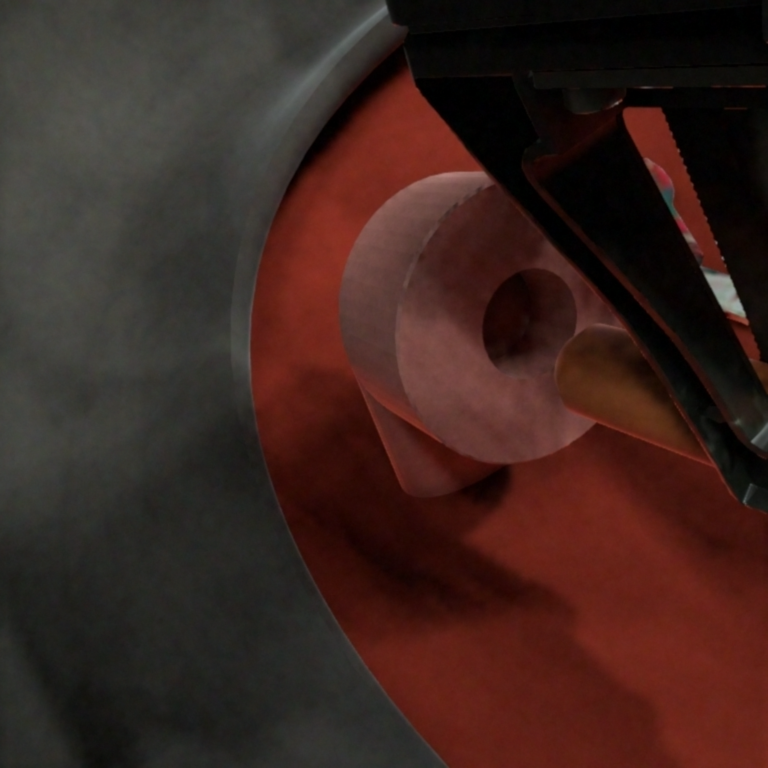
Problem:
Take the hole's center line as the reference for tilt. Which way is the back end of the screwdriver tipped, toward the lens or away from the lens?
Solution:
Away from the lens
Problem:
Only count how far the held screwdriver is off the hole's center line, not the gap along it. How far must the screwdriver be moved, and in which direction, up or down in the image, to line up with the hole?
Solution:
4.5 mm up
